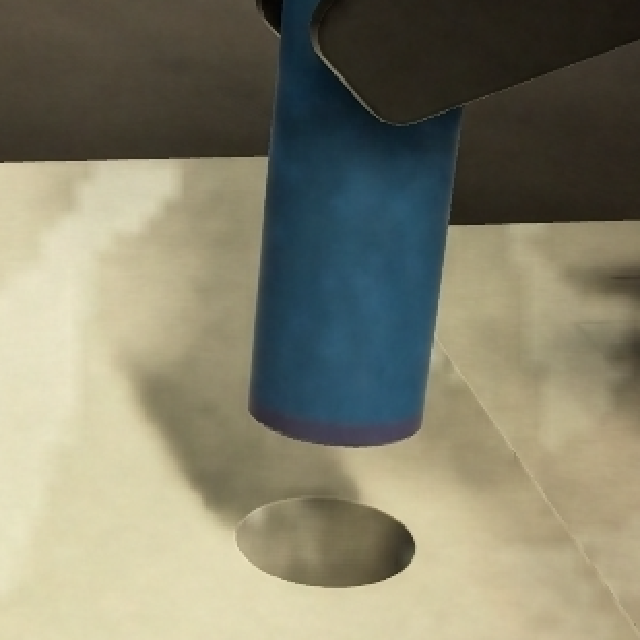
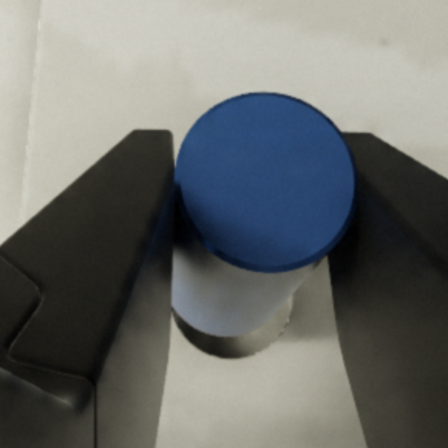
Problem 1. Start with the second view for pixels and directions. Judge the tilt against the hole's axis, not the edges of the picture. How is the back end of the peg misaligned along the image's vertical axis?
Tilted down
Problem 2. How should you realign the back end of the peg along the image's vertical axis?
Tilt it up
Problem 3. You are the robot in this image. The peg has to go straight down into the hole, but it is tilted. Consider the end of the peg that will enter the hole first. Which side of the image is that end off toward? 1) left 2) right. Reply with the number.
1
